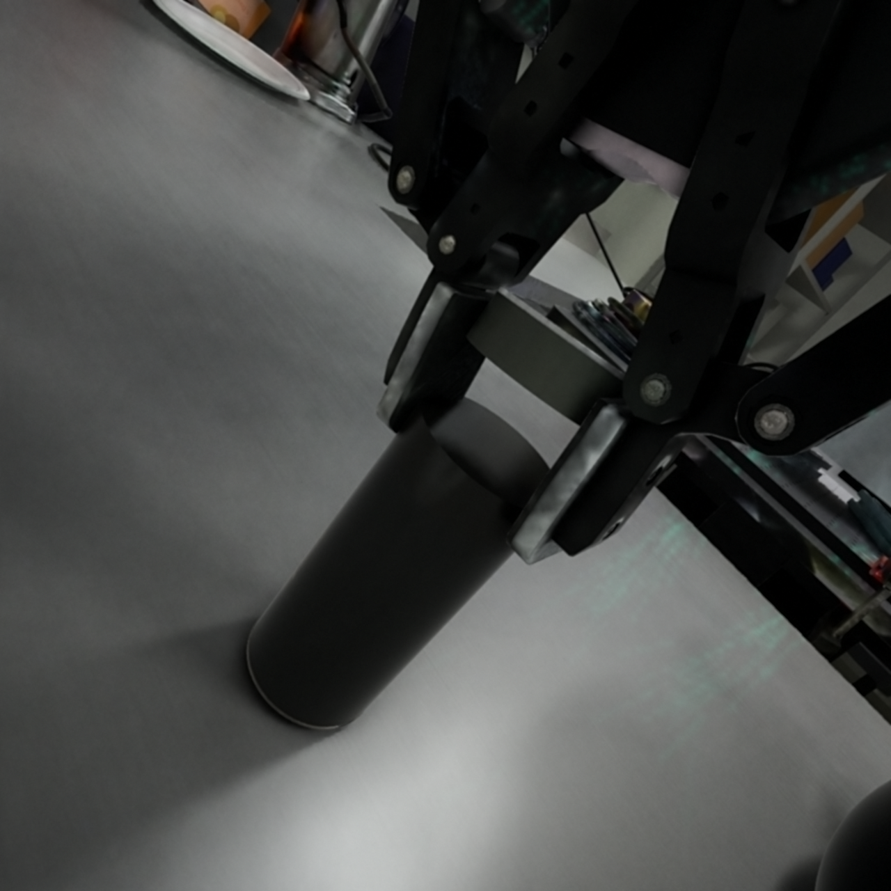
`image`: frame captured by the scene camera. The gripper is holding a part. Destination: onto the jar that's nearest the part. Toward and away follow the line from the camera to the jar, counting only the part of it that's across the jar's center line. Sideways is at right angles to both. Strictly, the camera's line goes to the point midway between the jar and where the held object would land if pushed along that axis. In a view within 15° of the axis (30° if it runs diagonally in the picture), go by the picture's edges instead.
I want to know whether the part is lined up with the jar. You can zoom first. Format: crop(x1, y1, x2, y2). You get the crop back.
crop(350, 310, 630, 590)
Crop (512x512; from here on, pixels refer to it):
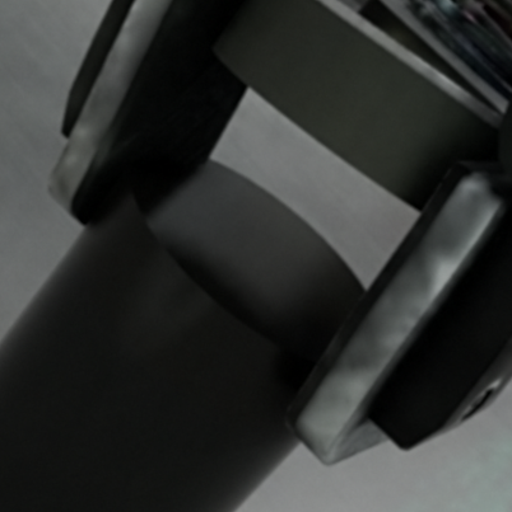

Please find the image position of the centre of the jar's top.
(261, 251)

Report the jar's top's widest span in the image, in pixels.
317

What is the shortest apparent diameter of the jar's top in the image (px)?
119

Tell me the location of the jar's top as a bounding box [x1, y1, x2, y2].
[131, 147, 385, 370]

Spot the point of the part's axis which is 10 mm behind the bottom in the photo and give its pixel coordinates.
(399, 75)

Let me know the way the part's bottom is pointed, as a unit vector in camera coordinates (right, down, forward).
[-0.57, 0.79, 0.25]

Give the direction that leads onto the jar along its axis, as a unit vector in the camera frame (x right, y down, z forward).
[-0.57, 0.71, 0.41]

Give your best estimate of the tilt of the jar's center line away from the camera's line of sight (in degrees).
68

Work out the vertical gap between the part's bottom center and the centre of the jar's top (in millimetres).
17.9

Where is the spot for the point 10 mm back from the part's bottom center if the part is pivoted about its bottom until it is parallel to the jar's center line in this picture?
(402, 79)

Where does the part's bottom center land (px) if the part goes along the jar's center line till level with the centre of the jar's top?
(260, 248)

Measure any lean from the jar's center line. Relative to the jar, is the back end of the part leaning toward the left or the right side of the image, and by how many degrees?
Toward the left side, 3 degrees

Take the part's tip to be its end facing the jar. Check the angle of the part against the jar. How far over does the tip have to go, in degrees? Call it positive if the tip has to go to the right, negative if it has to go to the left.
-3°

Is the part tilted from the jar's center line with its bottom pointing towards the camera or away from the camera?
Towards

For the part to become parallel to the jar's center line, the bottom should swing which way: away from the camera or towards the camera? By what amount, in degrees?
10 degrees away

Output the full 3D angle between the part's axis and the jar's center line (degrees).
10
